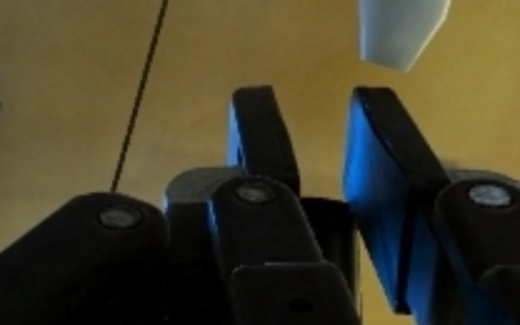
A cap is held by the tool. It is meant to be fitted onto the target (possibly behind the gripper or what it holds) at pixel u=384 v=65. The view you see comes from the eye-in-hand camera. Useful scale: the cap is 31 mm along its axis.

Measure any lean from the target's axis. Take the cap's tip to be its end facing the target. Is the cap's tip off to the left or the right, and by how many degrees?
The left, 14.1°
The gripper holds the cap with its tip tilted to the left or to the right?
The tip is tilted to the left.
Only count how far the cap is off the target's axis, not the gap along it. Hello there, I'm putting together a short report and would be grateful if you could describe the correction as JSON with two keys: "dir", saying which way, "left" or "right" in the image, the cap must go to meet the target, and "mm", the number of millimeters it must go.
{"dir": "right", "mm": 4.7}
